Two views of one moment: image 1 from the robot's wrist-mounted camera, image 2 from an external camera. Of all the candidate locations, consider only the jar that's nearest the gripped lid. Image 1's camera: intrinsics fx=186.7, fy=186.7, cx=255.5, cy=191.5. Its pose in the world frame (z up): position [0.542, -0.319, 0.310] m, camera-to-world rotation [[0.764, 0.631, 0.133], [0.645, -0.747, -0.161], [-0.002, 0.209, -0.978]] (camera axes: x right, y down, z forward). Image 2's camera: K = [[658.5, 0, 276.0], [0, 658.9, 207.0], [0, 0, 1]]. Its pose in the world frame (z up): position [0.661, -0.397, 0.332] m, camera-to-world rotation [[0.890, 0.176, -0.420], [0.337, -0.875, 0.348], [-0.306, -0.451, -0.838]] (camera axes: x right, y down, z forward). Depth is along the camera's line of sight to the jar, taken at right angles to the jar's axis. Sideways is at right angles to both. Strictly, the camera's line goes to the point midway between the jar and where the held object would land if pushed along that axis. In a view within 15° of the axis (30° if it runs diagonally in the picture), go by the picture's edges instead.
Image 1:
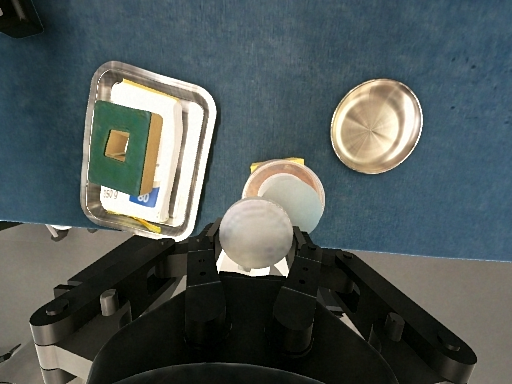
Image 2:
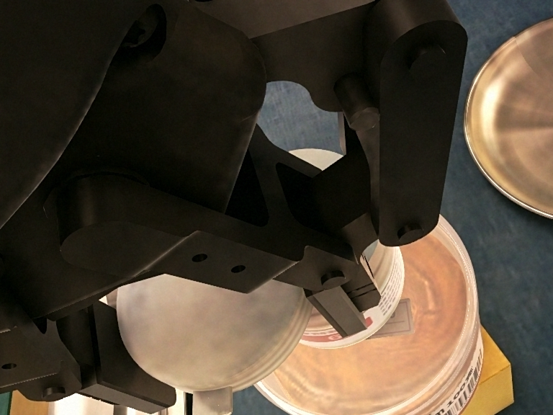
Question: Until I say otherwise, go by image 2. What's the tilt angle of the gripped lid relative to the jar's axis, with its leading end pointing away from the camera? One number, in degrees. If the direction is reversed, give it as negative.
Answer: -1

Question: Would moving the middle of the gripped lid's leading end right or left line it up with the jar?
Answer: Right

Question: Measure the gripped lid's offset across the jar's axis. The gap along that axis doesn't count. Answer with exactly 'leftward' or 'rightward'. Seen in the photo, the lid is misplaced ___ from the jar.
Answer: leftward

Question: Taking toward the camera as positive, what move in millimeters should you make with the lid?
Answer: -5 mm

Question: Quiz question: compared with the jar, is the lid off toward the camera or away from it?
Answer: Toward it

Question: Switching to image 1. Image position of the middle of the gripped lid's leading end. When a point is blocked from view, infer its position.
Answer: [256, 230]

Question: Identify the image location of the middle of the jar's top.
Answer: [289, 211]

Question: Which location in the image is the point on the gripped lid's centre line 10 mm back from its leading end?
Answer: [255, 235]

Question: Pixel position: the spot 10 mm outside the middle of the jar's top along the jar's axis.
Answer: [292, 215]

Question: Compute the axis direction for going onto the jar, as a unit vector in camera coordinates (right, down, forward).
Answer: [0.00, -0.21, 0.98]

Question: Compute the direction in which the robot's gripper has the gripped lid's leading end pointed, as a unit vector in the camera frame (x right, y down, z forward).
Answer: [0.03, -0.20, 0.98]

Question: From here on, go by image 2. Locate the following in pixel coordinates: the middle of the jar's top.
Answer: [295, 222]

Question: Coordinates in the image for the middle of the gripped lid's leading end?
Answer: [221, 296]

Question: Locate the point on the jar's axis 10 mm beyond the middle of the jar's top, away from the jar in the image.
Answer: [285, 206]

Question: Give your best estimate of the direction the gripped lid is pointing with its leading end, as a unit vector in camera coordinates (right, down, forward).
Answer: [0.33, 0.45, 0.83]

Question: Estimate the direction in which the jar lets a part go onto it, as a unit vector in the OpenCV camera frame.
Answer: [0.31, 0.45, 0.84]

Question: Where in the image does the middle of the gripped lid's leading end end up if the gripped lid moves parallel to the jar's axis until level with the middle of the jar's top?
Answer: [227, 301]

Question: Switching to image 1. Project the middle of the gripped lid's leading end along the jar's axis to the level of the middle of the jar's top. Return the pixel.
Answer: [256, 227]

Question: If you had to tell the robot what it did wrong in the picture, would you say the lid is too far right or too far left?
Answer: I'd say it's too far left.

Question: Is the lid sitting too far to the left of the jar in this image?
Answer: Yes

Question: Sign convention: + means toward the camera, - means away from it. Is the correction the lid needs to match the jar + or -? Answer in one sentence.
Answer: The correction is +.

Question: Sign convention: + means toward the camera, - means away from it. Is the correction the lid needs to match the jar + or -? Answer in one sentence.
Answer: The correction is +.
